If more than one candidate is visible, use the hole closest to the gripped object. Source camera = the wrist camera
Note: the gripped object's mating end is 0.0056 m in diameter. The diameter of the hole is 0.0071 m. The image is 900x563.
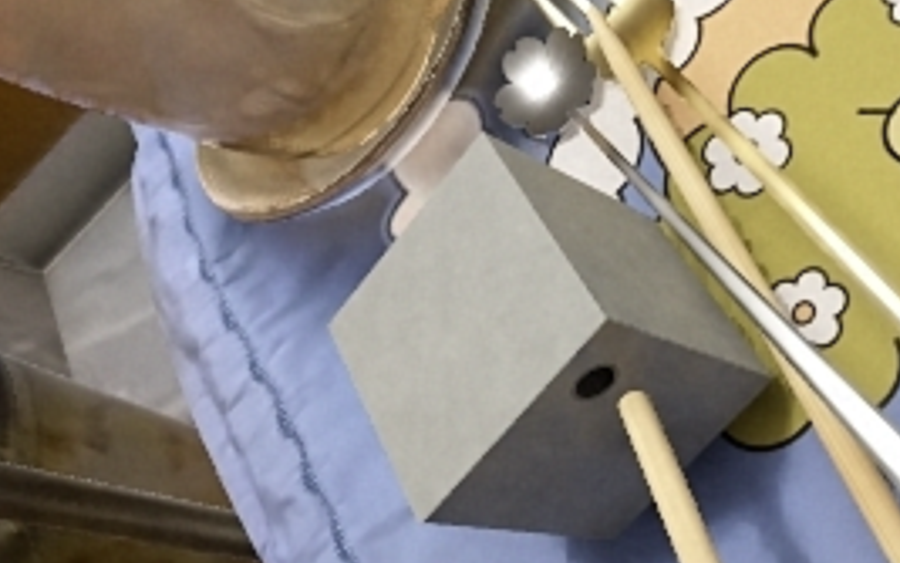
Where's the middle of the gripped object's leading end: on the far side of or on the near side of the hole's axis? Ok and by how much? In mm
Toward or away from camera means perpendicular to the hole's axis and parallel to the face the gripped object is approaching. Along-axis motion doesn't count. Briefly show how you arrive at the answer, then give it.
Leading end at (631, 398), hole at (595, 382)
Gap along the axis ≈ 3.0 mm
Pushed straight in, it lands at (623, 385)
Its miss has a component of 17.2 px to the far side
Scale that way ≈ 3.25 px/mm
Offset = 17.2 / 3.25 = 5.3 mm
So: Far side, 5.3 mm

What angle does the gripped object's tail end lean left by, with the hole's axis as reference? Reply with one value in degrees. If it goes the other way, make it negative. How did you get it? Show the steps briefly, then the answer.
Leading end at (631, 398)
20 mm back along its center line: (672, 496)
If it were straight, that would be at (689, 488)
The difference has a component of 18.8 px left
At about 6.34 px/mm, that's 18.8 / 6.34 = 3.0 mm
Its tail end leans asin(3.0 / 20) = 9° that way, so its leading end points right
So: 9

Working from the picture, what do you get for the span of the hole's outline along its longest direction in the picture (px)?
44 px

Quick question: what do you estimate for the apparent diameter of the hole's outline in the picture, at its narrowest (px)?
24 px

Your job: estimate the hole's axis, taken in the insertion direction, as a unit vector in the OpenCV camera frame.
[-0.50, -0.70, 0.51]

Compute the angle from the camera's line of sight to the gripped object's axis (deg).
58 deg

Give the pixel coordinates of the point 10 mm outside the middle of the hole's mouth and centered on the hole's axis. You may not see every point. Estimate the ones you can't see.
(622, 426)

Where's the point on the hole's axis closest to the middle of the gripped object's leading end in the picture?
(603, 395)

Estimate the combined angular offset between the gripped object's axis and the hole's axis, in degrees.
9 deg
